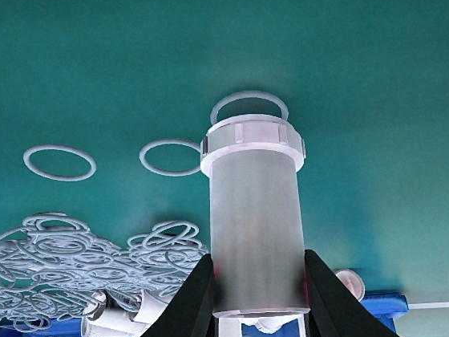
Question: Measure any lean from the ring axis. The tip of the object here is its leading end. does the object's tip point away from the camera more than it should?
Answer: no
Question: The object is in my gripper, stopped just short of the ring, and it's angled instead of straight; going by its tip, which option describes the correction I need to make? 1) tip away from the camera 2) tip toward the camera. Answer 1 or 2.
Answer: 1
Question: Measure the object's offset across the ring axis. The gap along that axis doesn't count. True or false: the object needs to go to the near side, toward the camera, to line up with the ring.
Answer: False
